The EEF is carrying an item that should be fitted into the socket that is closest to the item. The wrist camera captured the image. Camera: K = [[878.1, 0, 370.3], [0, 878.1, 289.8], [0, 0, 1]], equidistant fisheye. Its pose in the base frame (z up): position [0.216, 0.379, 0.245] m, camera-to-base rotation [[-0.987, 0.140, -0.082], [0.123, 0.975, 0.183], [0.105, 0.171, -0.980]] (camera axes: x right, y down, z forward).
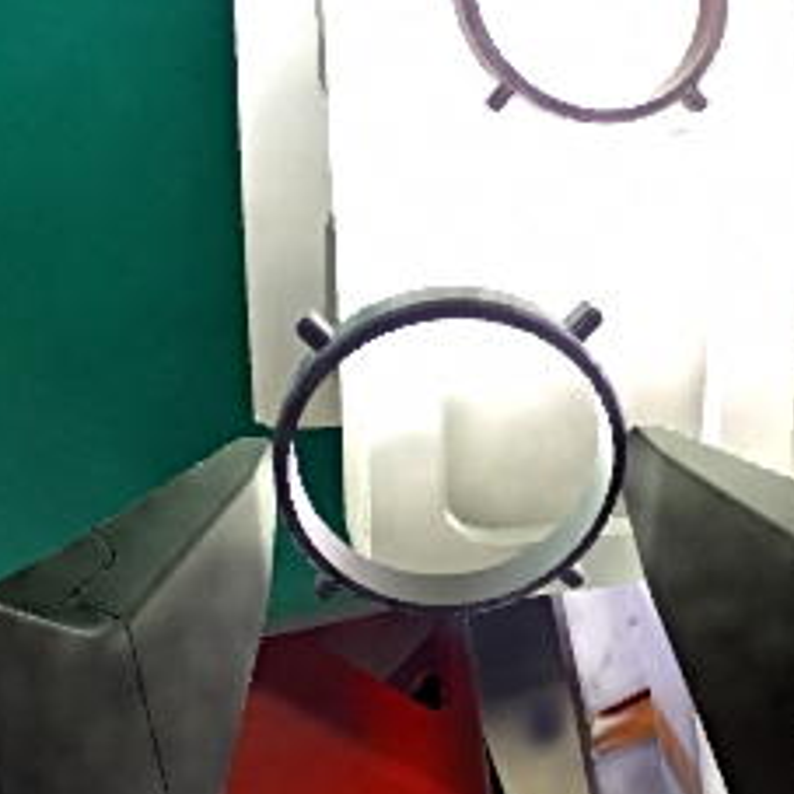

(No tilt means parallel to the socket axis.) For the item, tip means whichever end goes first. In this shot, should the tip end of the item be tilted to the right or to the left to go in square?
It should be tilted to the left.

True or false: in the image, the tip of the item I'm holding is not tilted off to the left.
True

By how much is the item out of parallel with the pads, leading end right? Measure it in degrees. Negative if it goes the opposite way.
-0.1

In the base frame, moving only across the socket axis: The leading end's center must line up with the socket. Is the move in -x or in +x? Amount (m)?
-x, 0.0277 m

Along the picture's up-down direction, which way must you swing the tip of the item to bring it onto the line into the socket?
Downward

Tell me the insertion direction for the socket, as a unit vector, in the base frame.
[0.00, 0.00, -1.00]

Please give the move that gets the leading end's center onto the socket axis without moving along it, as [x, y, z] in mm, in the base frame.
[-27.7, 3.5, 0.0]
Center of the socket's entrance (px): [589, 393]
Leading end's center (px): [448, 448]
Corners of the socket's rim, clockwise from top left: [437, 239], [732, 234], [709, 523], [435, 552]
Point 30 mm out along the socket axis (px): [663, 456]
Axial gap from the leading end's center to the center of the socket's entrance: 0.0220 m
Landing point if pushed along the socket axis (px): [422, 400]
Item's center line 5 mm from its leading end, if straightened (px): [455, 461]
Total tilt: 8.9°
